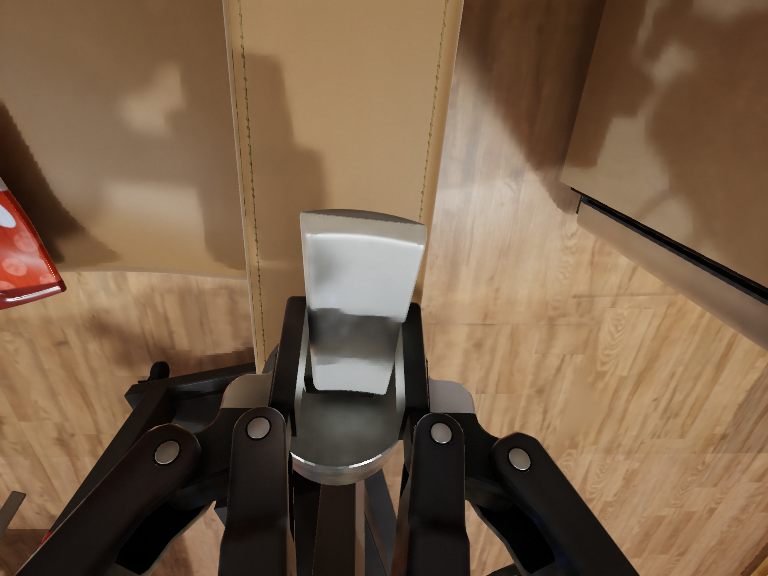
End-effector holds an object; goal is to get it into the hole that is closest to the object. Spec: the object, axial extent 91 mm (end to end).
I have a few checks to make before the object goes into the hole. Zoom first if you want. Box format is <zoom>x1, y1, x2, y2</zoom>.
<zoom>170, 190, 480, 500</zoom>
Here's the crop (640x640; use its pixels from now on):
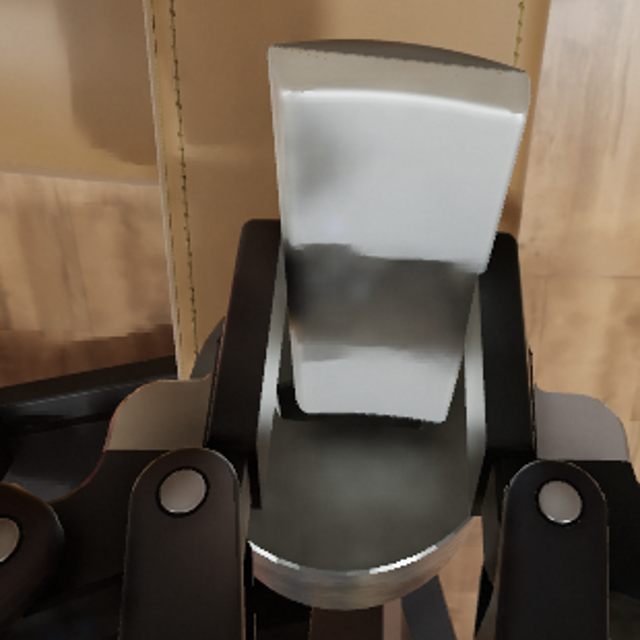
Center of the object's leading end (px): [372, 400]
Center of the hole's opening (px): [352, 398]
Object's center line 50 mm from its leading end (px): [385, 263]
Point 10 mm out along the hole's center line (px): [352, 380]
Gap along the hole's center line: 9.1 mm
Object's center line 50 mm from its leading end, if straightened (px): [381, 281]
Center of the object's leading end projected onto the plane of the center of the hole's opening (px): [371, 416]
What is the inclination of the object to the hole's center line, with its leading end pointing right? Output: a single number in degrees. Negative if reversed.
0
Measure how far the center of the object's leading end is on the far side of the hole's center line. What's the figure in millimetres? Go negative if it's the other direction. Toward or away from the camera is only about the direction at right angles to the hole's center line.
-3.9
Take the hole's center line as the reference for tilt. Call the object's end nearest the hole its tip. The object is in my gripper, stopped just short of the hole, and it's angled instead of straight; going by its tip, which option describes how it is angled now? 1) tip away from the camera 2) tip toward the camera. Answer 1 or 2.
2
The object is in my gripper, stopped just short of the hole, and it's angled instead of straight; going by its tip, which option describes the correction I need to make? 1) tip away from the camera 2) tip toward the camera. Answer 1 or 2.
1
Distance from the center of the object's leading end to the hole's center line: 5.8 mm
